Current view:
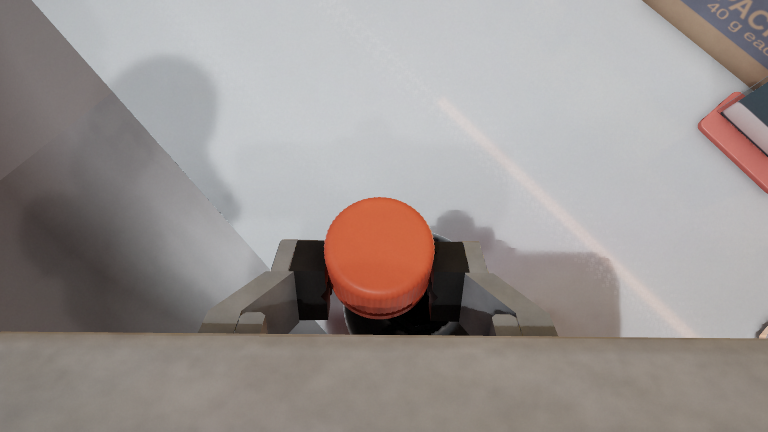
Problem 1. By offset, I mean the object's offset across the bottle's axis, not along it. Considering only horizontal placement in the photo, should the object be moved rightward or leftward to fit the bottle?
It should be moved rightward.
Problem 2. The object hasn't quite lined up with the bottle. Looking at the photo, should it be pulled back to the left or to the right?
It should be pulled back to the right.
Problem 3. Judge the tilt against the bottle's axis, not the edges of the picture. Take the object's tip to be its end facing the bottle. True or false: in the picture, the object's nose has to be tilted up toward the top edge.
True
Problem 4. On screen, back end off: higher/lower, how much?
Higher, 11°
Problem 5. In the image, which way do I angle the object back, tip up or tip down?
Tip up
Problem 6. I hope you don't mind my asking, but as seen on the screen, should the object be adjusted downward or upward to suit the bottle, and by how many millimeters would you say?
Downward, 6.0 mm
